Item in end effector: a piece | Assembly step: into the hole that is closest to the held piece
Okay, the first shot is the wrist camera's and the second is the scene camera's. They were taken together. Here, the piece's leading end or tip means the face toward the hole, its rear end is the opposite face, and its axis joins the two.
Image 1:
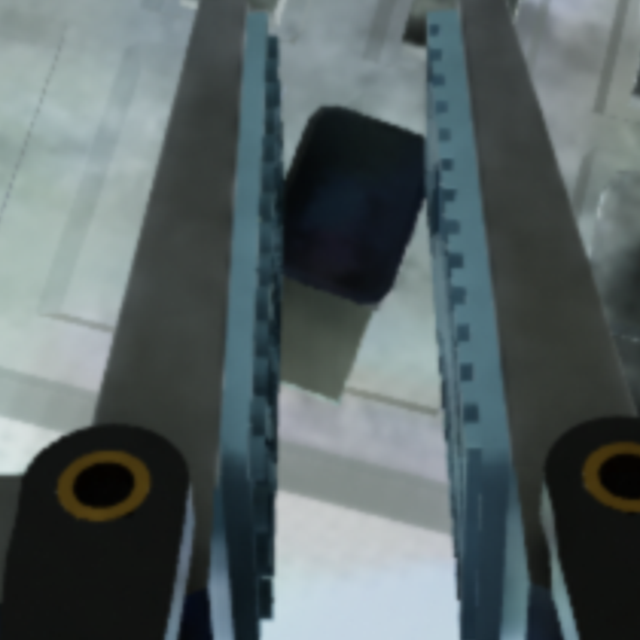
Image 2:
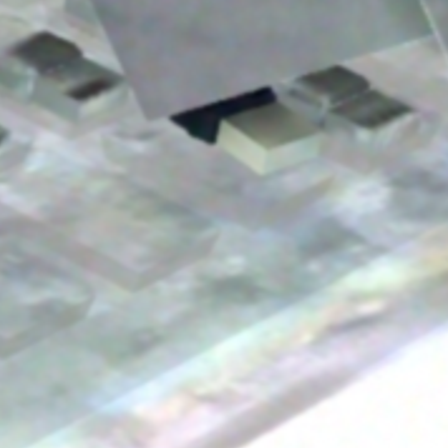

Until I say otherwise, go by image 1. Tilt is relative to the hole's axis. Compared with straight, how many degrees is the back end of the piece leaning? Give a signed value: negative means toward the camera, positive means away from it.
-6.4°
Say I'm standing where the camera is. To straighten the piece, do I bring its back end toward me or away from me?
Away
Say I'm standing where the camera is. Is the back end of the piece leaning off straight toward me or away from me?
Toward
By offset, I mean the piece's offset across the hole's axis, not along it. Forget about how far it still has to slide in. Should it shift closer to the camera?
No
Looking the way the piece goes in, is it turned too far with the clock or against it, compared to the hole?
With it
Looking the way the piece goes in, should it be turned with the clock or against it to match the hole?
Against it
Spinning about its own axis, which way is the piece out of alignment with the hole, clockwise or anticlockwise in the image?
It's out clockwise.
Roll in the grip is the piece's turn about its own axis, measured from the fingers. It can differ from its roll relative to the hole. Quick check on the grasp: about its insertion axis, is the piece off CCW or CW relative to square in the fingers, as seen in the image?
CW
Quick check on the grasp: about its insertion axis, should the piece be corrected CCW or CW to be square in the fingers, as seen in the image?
CCW
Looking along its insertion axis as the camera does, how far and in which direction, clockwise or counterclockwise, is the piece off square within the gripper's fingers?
It's 21.3° clockwise off square in the fingers.
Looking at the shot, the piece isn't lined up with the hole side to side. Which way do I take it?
Right
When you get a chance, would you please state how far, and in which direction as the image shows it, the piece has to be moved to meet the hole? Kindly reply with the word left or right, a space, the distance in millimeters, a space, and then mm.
right 7 mm
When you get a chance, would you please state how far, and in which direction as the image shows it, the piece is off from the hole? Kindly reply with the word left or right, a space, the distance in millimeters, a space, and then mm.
left 7 mm
